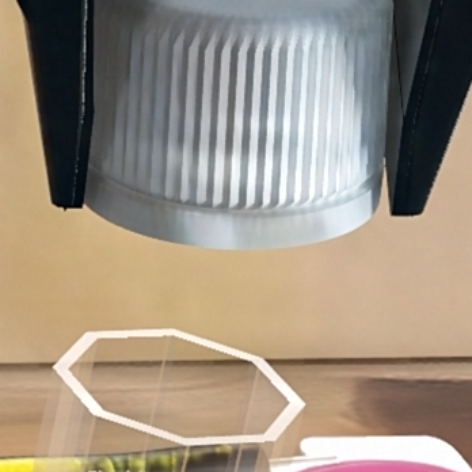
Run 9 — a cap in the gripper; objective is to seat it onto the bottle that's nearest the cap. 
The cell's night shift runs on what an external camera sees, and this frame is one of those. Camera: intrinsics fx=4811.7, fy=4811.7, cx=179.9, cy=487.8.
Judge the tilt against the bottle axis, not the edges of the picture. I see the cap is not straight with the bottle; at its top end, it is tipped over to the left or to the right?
It is tipped to the left.
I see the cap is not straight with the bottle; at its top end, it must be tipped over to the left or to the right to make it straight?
It must be tipped to the right.
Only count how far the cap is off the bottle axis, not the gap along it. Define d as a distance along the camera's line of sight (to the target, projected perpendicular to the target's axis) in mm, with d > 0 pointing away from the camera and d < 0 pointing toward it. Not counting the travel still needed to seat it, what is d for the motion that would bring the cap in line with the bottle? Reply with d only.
-5.1
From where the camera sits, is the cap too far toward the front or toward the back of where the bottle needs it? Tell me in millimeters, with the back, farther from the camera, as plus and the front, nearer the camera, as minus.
+5.1 mm
